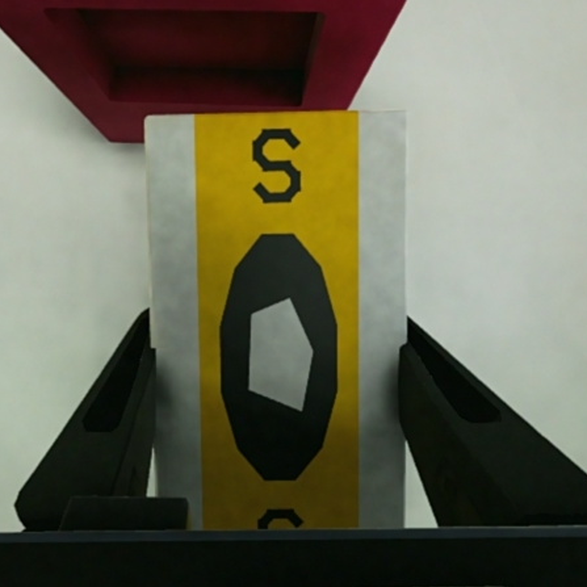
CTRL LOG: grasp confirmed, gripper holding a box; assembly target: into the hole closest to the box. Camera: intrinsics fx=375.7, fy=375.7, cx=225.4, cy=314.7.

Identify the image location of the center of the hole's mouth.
(194, 66)

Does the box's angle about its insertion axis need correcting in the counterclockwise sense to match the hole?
Yes.

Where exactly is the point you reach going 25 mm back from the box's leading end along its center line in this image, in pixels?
(268, 225)

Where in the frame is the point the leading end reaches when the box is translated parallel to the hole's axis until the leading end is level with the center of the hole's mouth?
(272, 70)

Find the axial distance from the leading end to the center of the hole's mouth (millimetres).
22.2

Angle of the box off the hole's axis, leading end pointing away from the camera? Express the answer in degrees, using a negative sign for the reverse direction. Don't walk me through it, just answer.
+1

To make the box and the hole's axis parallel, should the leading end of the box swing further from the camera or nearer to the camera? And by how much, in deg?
1° nearer

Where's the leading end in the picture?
(267, 144)

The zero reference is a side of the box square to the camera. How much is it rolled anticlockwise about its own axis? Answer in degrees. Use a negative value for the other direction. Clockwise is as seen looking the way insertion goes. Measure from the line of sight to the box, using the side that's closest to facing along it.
-6

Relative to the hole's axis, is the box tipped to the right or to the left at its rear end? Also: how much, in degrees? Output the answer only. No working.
4° right

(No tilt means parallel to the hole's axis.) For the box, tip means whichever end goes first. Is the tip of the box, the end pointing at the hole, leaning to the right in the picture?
No

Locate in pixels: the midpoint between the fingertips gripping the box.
(268, 316)
